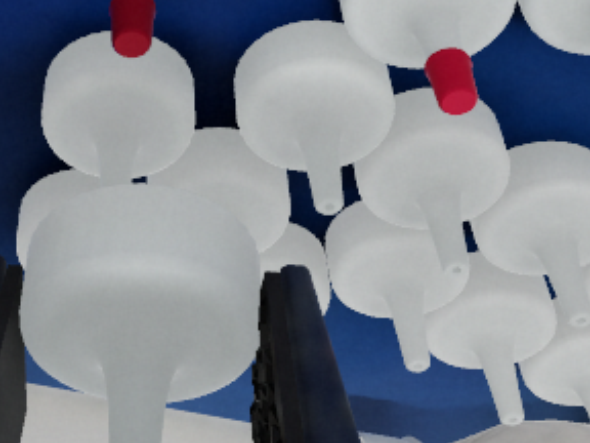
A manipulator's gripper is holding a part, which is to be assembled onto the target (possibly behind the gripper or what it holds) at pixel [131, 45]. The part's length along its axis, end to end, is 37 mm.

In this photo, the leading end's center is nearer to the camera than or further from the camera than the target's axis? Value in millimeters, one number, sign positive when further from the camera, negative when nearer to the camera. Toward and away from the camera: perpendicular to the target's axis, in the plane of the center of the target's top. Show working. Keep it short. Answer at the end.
Leading end at (143, 261), target at (131, 45)
Gap along the axis ≈ 42.3 mm
Pushed straight on, it lands at (145, 65)
Its miss has a component of 20.4 px further from the camera
Scale that way ≈ 4.44 px/mm
Offset = 20.4 / 4.44 = 4.6 mm
=> 4.6
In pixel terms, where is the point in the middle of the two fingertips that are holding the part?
(140, 340)
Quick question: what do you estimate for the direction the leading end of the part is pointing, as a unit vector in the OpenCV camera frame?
[0.06, -0.65, 0.76]
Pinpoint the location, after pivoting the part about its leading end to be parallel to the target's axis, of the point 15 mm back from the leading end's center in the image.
(142, 351)
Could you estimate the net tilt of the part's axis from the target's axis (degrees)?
2
